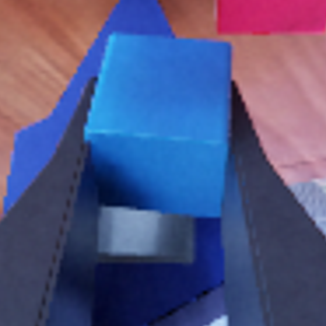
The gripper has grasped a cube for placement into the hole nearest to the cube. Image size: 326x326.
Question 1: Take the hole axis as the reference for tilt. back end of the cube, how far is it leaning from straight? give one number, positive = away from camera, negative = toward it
+9°
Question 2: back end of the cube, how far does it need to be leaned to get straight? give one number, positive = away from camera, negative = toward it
-9°
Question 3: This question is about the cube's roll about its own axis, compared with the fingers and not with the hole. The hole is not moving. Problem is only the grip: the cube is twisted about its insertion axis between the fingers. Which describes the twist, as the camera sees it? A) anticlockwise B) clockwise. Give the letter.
B
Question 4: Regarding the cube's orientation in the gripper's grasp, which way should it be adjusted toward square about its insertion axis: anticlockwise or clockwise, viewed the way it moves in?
Anticlockwise
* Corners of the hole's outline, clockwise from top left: (71, 140), (187, 140), (185, 254), (58, 252)
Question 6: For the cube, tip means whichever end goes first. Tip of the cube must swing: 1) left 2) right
2
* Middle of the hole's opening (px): (125, 194)
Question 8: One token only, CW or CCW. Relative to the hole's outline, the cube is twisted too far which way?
CW
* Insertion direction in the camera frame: [0.08, 0.53, 0.84]
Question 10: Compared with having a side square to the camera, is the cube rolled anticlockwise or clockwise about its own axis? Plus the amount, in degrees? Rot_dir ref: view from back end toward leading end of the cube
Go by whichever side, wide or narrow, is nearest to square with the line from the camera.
Clockwise, 7 degrees
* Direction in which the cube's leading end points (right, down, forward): [0.02, 0.68, 0.73]
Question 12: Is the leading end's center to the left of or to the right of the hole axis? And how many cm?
Right, 1.1 cm
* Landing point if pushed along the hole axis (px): (167, 176)
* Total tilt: 11 degrees
